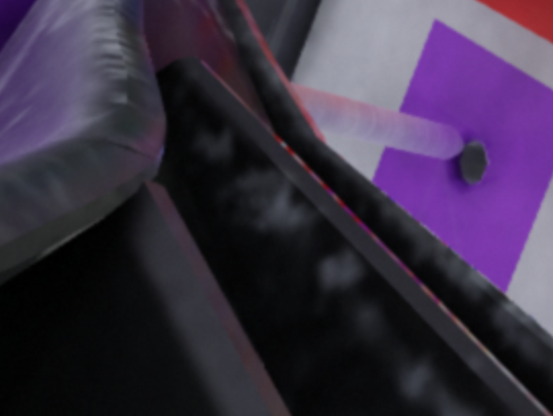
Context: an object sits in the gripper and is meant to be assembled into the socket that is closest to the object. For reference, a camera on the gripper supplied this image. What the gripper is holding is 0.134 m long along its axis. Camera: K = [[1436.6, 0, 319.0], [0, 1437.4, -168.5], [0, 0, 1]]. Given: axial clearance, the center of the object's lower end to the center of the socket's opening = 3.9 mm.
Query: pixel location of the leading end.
(456, 145)

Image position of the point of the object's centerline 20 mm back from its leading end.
(397, 130)

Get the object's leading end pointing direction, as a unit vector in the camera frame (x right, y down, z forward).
[0.49, 0.28, 0.82]

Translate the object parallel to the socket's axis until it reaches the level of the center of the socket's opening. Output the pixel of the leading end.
(473, 147)

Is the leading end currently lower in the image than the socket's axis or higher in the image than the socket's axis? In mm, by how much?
2.2 mm higher

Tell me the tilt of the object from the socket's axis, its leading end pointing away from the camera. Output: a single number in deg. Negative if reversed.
19

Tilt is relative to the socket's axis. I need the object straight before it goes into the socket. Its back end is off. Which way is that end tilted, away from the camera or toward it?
Toward the camera.

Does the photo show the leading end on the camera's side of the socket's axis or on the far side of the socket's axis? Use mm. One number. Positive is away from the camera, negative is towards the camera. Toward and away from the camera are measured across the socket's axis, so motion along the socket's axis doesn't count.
-1.9

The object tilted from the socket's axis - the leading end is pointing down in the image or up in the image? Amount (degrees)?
2° down

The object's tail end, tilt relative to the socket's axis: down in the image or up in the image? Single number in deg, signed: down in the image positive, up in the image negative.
-2
